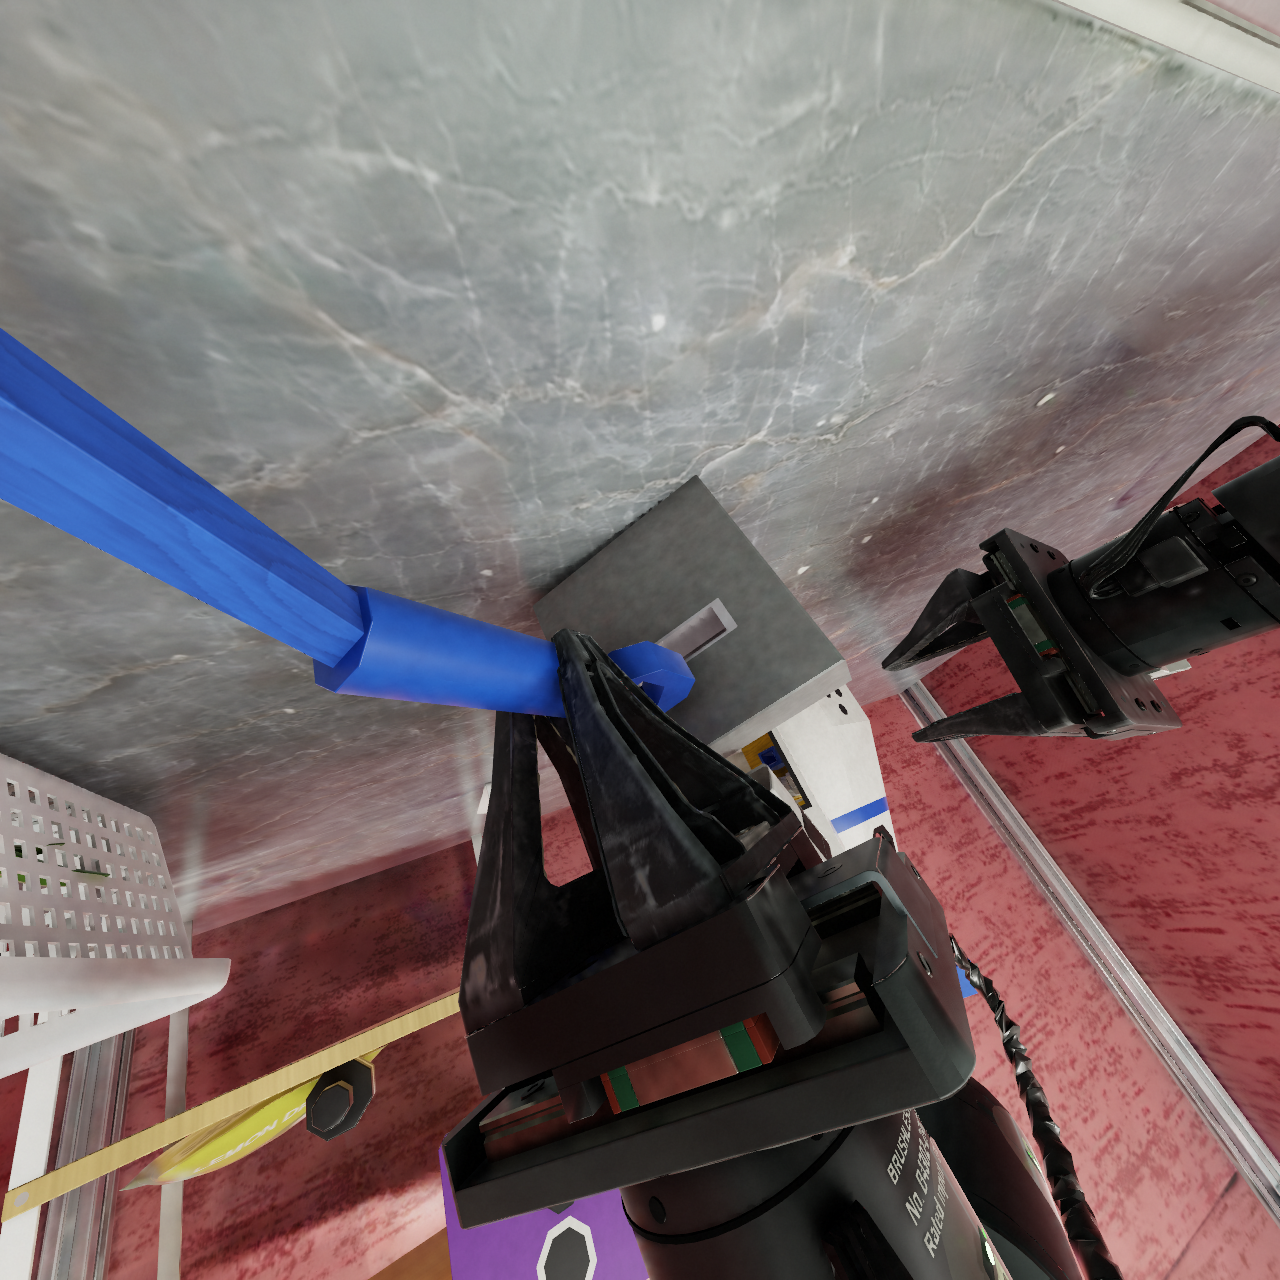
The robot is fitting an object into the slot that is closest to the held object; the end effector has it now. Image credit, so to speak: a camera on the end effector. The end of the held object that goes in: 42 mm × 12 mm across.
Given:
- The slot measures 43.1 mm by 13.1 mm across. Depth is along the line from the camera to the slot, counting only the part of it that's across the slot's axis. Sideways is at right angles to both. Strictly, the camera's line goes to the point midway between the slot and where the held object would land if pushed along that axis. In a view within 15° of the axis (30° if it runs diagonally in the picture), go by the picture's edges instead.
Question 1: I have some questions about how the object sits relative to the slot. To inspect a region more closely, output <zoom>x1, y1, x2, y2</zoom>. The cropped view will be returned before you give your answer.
<zoom>170, 350, 760, 940</zoom>
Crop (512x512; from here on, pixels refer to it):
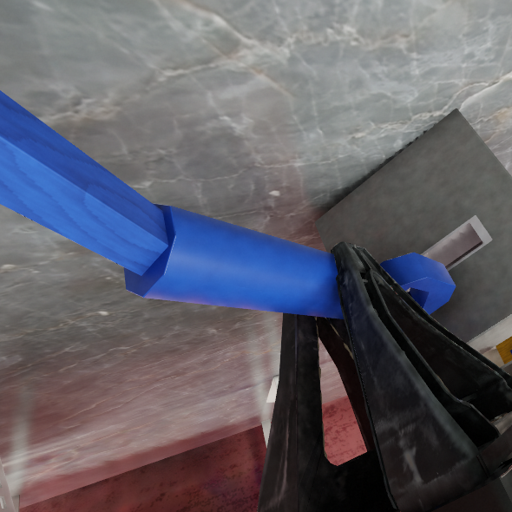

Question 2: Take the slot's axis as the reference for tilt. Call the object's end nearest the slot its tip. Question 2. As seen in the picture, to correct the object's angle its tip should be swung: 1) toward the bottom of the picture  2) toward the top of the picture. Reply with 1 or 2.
1

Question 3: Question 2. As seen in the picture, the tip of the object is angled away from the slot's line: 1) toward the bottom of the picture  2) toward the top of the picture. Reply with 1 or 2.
2

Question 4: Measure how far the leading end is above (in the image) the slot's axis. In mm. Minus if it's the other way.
-22.2

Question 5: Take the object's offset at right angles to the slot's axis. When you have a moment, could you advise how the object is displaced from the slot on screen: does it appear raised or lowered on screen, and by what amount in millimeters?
Lowered, 22.2 mm

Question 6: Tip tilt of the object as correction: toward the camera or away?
As correction, the tip should be tilted 3° away from the camera.

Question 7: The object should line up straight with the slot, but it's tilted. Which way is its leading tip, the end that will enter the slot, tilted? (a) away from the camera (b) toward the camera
b

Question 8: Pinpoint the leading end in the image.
(422, 304)

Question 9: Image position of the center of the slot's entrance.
(439, 258)

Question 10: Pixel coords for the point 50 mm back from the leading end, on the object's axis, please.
(351, 289)

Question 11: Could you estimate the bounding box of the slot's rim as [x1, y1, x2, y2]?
[398, 222, 483, 294]

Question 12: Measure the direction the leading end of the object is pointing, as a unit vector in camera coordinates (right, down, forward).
[0.53, 0.21, 0.82]

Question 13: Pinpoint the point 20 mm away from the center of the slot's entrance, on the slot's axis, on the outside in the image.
(421, 246)

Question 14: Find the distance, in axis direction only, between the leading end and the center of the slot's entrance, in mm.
5.5 mm

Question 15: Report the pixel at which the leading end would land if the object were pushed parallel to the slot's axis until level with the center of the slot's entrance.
(428, 306)

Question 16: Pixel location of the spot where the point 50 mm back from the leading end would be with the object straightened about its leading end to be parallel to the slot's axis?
(362, 279)

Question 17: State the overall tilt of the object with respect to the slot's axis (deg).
6°
